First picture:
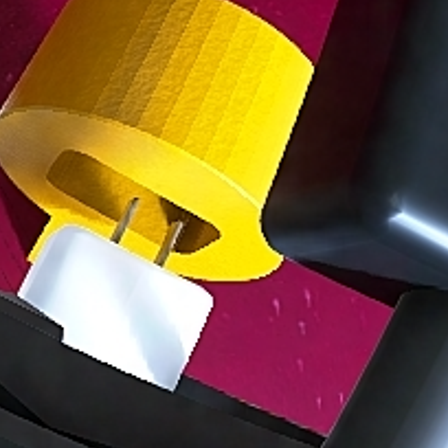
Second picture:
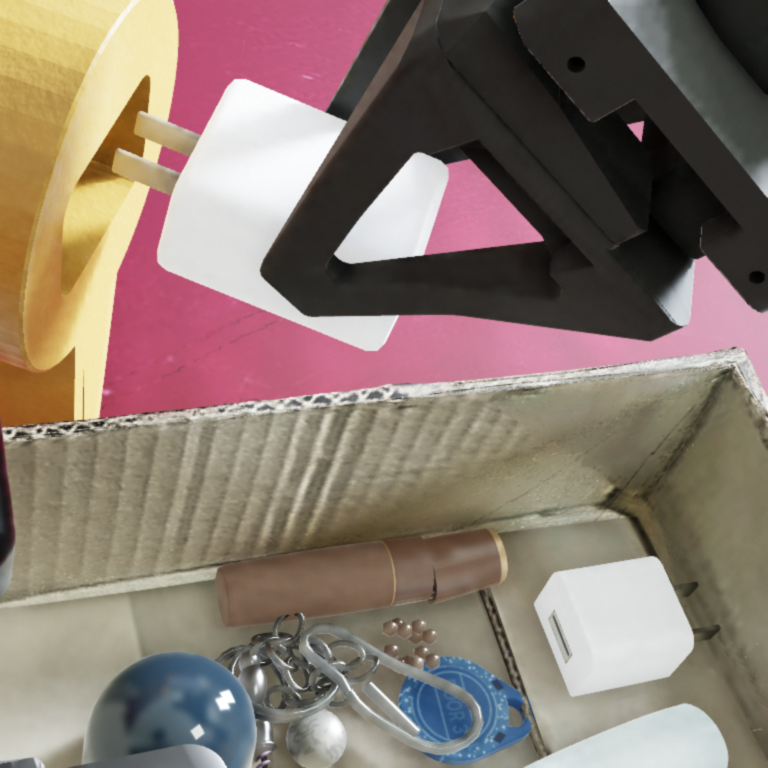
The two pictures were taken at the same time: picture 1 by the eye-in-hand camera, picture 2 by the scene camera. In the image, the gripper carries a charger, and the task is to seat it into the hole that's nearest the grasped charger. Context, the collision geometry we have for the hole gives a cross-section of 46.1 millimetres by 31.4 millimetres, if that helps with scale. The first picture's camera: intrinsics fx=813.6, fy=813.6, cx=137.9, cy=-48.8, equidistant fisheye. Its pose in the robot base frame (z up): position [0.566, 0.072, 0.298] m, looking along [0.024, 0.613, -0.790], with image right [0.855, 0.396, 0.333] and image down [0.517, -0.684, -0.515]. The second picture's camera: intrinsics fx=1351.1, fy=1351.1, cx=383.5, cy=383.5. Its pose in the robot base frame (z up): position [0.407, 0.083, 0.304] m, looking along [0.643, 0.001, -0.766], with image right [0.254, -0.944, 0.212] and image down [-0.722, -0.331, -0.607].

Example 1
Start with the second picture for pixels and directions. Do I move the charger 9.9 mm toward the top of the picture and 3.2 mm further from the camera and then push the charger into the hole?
Not yet. That move goes the wrong way. Tilt the charger's tail end 3 deg toward the top of the picture and 4 deg nearer to the camera, pivoting on its leading end. Shift the charger 9.9 mm toward the bottom of the picture and 3.2 mm further from the camera. Then guide it straight in.
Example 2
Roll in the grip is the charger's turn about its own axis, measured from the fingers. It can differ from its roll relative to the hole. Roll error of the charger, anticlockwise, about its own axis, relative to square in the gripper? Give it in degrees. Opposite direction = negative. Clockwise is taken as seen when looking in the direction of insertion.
2
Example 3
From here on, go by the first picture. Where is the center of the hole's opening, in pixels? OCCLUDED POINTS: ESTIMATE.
(130, 206)
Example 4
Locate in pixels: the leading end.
(156, 211)
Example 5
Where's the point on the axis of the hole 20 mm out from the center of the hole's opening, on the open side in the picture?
(98, 271)
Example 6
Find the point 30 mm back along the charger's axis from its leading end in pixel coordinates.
(105, 317)
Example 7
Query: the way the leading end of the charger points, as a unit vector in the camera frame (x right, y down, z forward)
[0.41, -0.74, 0.54]
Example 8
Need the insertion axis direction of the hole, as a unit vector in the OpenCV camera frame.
[0.40, -0.68, 0.61]
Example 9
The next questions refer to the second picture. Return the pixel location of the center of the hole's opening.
(106, 184)
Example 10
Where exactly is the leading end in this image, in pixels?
(125, 140)
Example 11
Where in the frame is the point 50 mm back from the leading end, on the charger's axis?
(350, 232)
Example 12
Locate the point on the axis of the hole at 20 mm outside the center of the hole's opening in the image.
(197, 216)
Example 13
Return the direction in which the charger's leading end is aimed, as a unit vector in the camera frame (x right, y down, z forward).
[-0.93, -0.37, -0.08]
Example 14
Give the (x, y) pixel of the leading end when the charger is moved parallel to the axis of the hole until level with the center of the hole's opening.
(118, 137)
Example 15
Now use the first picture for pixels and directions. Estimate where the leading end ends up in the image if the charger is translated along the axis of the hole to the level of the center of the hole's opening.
(158, 206)
